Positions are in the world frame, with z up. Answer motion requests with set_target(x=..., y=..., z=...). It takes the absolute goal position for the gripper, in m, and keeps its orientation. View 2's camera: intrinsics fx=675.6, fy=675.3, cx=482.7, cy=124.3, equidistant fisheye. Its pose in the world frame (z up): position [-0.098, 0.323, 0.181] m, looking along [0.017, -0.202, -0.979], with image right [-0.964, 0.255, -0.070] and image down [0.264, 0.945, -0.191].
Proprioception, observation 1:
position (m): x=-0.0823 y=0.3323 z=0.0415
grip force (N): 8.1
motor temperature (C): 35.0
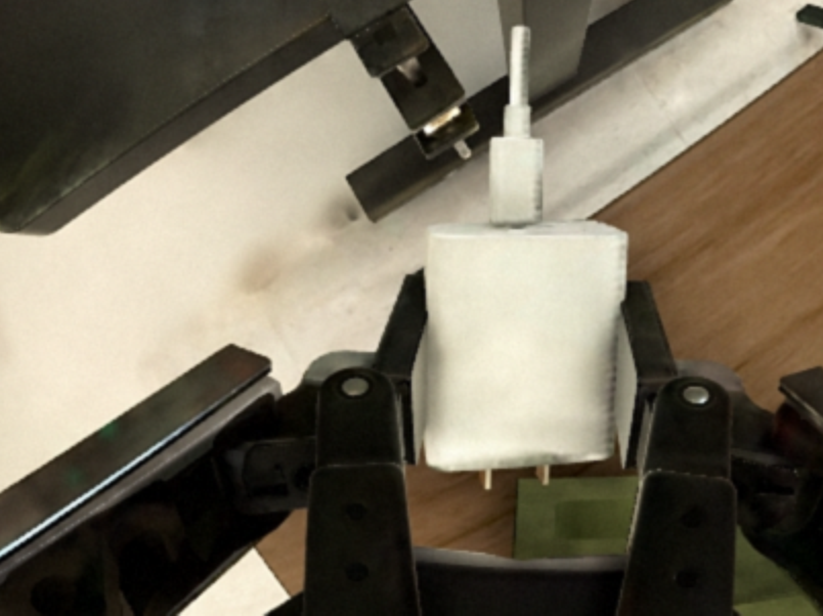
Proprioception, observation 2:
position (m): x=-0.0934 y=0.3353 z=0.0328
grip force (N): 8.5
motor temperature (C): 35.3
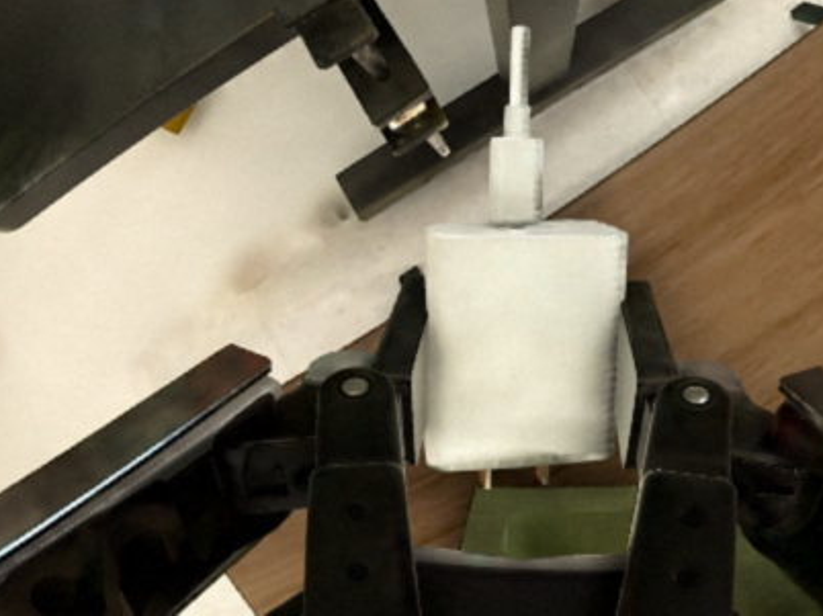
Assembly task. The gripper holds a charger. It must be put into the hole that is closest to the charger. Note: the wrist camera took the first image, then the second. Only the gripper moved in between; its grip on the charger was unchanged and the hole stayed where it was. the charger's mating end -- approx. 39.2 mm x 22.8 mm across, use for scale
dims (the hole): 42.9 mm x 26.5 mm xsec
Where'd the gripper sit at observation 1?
x=-0.0823 y=0.3323 z=0.0415
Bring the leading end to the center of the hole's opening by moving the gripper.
set_target(x=-0.1080, y=0.3541, z=0.0286)
